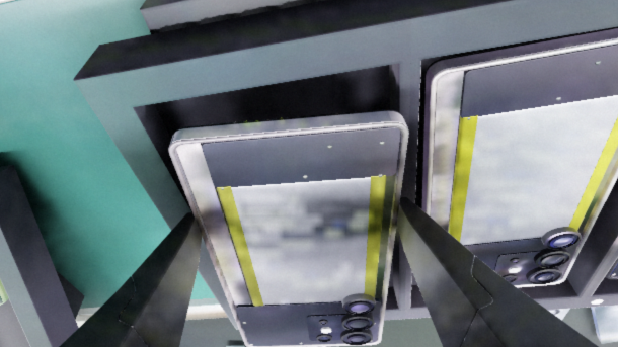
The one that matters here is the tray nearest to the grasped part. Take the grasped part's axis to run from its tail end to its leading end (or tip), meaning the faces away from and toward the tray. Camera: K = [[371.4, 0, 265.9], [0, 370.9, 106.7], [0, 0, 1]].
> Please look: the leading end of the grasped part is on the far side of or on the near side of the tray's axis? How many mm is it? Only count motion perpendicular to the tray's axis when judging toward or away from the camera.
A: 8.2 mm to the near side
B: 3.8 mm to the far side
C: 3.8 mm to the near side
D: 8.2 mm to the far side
B
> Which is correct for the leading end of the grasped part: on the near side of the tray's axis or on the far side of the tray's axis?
far side
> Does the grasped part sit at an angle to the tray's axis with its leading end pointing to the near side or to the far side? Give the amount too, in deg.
far side, 1.4 degrees
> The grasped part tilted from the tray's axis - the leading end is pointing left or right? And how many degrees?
left, 0.4 degrees
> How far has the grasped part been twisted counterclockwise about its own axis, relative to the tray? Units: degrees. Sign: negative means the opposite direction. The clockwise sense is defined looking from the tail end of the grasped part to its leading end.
-5.0
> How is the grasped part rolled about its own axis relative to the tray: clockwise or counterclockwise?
clockwise
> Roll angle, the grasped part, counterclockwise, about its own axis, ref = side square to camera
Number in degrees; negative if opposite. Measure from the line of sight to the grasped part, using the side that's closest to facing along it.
2.2
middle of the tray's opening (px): (300, 235)
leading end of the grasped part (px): (301, 258)
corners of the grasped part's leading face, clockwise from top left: (170, 127), (403, 106), (377, 333), (248, 337)
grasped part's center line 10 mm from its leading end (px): (303, 279)
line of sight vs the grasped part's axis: 59.3 degrees
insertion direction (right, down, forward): [0.02, -0.62, 0.78]
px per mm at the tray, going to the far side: 1.2
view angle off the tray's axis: 57.6 degrees
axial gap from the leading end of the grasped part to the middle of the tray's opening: 9.7 mm
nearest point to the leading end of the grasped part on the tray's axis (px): (301, 254)
